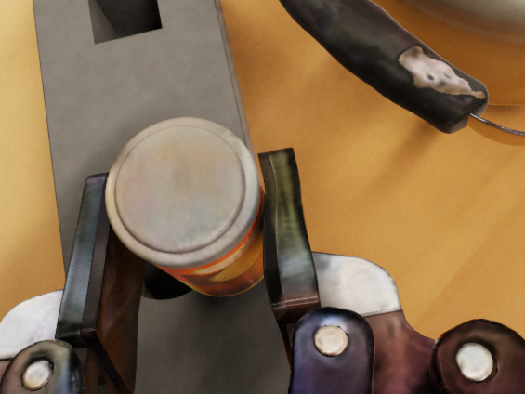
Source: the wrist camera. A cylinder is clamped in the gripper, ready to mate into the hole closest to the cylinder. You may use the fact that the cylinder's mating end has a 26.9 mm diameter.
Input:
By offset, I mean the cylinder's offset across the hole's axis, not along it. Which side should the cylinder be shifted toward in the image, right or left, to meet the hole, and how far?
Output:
Left, 15 mm
